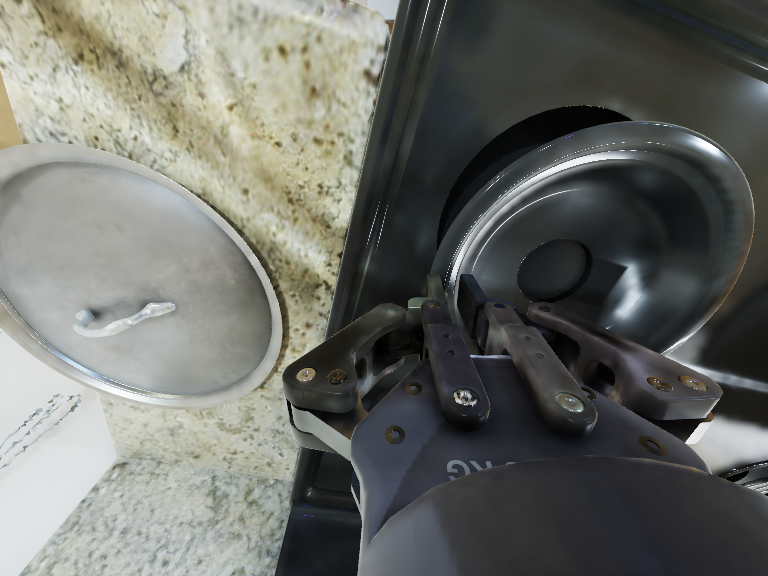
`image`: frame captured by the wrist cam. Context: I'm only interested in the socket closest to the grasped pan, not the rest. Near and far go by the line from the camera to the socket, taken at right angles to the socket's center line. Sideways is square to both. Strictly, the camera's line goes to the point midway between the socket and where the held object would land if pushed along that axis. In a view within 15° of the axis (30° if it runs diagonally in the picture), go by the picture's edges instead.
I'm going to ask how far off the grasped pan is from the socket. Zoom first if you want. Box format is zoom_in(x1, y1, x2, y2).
zoom_in(358, 40, 768, 450)
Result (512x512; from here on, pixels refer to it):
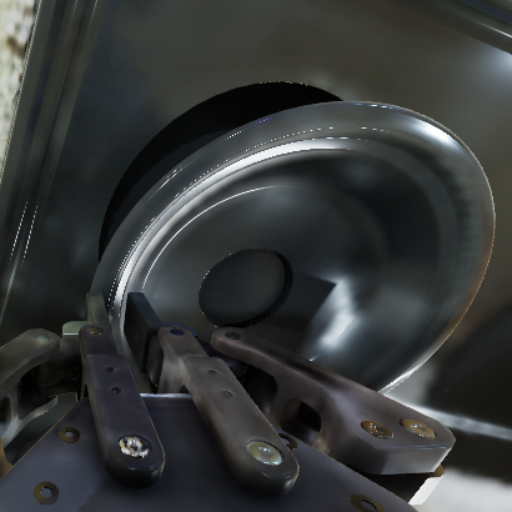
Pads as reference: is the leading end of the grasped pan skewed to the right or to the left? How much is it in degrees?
Left, 4°
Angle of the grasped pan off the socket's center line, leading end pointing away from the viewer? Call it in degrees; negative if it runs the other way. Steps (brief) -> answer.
Leading end at [240, 287]
30 mm back along its center line: [272, 312]
If it were straight, that would be at [270, 312]
The difference has a component of 0.6 px away from the viewer
At about 1.65 px/mm, that's 0.6 / 1.65 = 0.4 mm
Its rear end leans asin(0.4 / 30) = 1° that way, so its leading end points toward the viewer
Answer: -1
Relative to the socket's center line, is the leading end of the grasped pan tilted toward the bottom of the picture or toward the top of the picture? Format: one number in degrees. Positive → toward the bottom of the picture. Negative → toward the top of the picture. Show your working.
Leading end at [240, 287]
30 mm back along its center line: [272, 312]
If it were straight, that would be at [270, 312]
The difference has a component of 1.5 px toward the top of the picture
At about 2.2 px/mm, that's 1.5 / 2.2 = 0.7 mm
Its rear end leans asin(0.7 / 30) = 1° that way, so its leading end points toward the bottom of the picture
Answer: 1
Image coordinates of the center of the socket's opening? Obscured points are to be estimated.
[233, 242]
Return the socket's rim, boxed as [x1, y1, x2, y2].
[97, 81, 382, 353]
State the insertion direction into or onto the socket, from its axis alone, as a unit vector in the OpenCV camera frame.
[0.01, -0.48, 0.88]
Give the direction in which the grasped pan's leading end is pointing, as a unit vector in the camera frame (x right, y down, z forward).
[-0.02, -0.47, 0.88]
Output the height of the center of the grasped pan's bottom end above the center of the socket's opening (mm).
26.1 mm
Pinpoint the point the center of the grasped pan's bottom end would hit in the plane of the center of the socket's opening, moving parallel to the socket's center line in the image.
[219, 269]
